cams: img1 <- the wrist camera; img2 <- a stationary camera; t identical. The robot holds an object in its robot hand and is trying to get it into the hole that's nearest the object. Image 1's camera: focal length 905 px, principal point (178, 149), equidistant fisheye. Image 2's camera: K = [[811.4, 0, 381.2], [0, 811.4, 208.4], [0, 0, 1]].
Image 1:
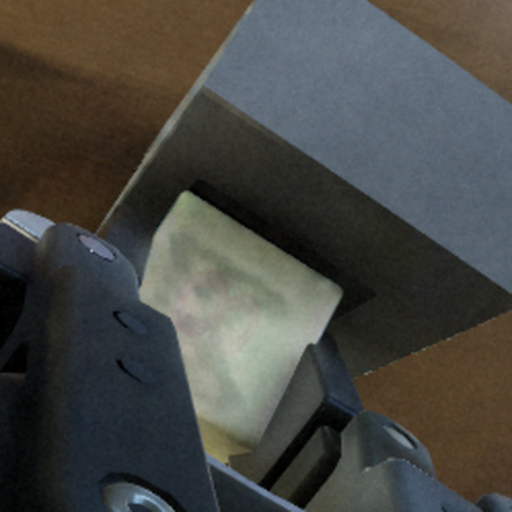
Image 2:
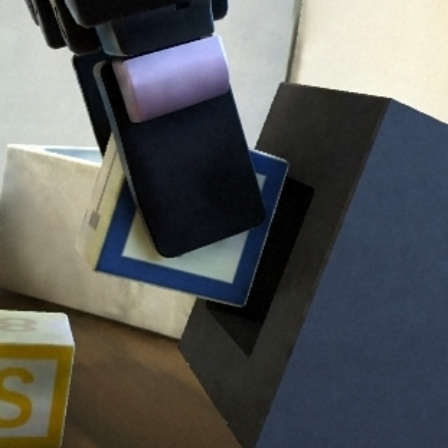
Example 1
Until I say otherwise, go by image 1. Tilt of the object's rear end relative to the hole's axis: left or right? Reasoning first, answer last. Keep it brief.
Leading end at (238, 268)
10 mm back along its center line: (210, 316)
If it were straight, that would be at (212, 316)
The difference has a component of 2.1 px left
At about 6.09 px/mm, that's 2.1 / 6.09 = 0.3 mm
Its rear end leans asin(0.3 / 10) = 2° that way, so its leading end points right
Answer: left

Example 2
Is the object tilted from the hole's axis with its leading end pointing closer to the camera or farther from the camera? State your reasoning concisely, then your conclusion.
Leading end at (238, 268)
10 mm back along its center line: (210, 316)
If it were straight, that would be at (212, 316)
The difference has a component of 0.8 px farther from the camera
At about 2.4 px/mm, that's 0.8 / 2.4 = 0.3 mm
Its rear end leans asin(0.3 / 10) = 2° that way, so its leading end points closer to the camera
Answer: closer

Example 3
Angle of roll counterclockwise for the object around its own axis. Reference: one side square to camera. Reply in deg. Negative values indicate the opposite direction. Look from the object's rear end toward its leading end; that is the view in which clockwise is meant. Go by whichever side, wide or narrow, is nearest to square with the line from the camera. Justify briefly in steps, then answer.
Across its leading end, its midline runs from (163, 221) to (312, 315)
Square to the camera, that would run from (162, 224) to (315, 312)
So it's rolled about 5° clockwise
Answer: -5

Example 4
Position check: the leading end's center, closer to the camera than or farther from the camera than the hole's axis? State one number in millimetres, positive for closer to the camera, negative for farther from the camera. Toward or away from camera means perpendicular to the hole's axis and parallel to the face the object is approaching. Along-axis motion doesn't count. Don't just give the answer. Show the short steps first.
Image 1: leading end at (238, 268), hole at (248, 270)
Image 2: leading end at (246, 226), hole at (255, 253)
Let g be the gap along the axis, d the offset away from image 1's camera, and s the offset to the right in image 1
s ≈ -1.6 mm
In image 1 it looks 0.5 mm out along the axis: 0.89 g + 0.45 d = 0.5
In image 2 it looks -4.8 mm across the axis (down is positive): 1.0 d - 0.06 s = -4.8
Solving: g = 3.0 mm, d = -4.9 mm
Answer: +4.9

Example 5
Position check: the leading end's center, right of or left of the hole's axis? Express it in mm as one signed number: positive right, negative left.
-1.6

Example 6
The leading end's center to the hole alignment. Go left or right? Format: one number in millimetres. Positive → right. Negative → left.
+1.6

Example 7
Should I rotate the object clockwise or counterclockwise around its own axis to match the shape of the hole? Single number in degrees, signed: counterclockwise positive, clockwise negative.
-5

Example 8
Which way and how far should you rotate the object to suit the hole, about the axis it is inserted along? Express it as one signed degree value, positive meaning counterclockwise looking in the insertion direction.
-5°
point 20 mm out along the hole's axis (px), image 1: (197, 365)
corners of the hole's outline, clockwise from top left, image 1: (199, 176), (379, 294), (287, 345), (136, 248)
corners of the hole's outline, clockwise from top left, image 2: (259, 163), (316, 188), (249, 359), (204, 306)
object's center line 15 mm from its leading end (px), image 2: (178, 206)
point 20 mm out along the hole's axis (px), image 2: (165, 224)
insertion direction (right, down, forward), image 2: [0.82, 0.31, 0.48]
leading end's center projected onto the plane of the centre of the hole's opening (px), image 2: (259, 230)
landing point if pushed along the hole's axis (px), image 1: (246, 254)
